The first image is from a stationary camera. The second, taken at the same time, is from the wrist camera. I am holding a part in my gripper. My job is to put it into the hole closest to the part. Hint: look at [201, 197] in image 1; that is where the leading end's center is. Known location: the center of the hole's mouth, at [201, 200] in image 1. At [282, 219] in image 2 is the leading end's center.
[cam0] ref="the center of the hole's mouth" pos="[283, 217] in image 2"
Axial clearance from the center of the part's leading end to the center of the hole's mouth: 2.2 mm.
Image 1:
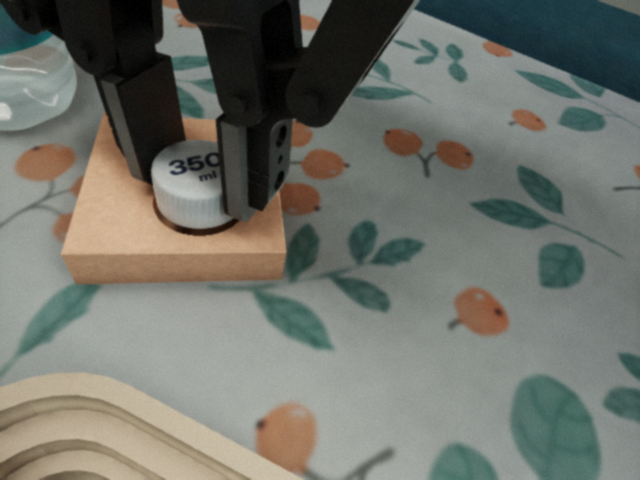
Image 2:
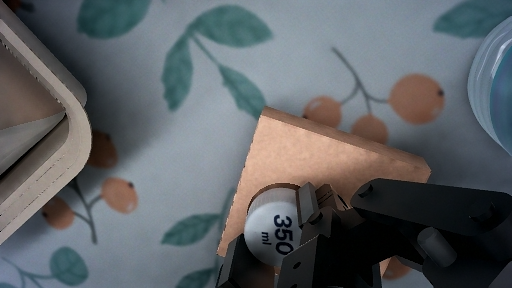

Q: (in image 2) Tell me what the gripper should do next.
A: It's lined up and straight, so push it straight in.
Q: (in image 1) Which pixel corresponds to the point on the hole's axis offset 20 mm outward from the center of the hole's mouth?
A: [198, 157]
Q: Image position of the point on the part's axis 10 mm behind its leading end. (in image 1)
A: [199, 176]
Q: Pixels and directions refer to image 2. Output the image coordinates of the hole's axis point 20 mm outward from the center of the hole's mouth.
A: [280, 240]
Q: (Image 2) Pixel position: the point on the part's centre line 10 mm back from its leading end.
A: [280, 230]
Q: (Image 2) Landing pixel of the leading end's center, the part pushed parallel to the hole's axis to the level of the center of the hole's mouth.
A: [282, 217]
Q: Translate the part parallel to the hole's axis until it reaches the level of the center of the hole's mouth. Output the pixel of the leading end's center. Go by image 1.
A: [201, 201]
